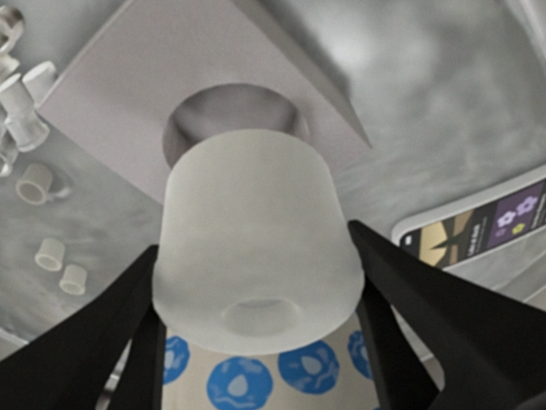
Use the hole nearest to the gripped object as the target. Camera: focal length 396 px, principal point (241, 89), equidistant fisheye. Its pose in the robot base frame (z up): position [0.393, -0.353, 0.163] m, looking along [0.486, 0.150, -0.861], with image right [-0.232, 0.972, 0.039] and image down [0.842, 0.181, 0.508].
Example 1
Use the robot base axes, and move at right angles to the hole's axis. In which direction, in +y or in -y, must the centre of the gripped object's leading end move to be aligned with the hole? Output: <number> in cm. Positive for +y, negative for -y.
-0.39
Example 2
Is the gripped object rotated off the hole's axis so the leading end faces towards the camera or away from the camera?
Away
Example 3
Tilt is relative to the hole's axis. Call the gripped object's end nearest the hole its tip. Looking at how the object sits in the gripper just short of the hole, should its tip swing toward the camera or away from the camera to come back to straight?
Its tip should swing 4° toward the camera.
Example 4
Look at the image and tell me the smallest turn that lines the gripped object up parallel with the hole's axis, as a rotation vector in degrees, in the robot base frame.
[-1, 4, 0]
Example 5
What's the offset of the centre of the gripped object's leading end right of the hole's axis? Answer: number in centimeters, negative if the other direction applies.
+0.41
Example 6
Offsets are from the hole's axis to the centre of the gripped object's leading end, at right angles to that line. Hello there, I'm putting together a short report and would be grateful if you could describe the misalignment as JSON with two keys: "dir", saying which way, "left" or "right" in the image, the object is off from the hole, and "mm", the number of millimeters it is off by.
{"dir": "right", "mm": 4.1}
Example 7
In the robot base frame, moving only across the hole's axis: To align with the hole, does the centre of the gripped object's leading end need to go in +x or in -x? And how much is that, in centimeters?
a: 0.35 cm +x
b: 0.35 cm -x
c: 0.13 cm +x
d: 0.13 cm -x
c
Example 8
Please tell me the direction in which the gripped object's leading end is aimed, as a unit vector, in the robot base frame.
[0.06, 0.01, -1.00]
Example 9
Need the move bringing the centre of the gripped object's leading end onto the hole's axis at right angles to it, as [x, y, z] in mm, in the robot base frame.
[1.3, -3.9, 0.0]
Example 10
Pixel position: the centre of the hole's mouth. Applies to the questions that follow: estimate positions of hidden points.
(235, 147)
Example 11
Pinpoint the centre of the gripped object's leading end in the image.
(250, 198)
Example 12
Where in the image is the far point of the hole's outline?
(239, 198)
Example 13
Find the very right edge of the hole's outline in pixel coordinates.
(309, 142)
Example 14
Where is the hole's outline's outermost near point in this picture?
(231, 82)
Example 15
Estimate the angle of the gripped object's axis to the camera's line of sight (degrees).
43
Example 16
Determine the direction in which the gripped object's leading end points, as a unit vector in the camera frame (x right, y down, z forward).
[-0.04, -0.45, 0.89]
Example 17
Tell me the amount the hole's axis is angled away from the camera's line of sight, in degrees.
39
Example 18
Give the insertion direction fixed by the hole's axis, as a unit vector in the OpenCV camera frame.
[-0.04, -0.51, 0.86]
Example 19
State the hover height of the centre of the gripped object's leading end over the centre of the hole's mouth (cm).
2.87
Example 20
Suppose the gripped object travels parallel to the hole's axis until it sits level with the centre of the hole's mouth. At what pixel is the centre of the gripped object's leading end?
(246, 146)
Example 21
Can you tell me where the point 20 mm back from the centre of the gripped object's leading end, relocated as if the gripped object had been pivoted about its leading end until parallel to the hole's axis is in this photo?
(253, 244)
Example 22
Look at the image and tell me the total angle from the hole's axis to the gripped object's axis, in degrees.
4
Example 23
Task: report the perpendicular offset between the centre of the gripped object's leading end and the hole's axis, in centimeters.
0.41
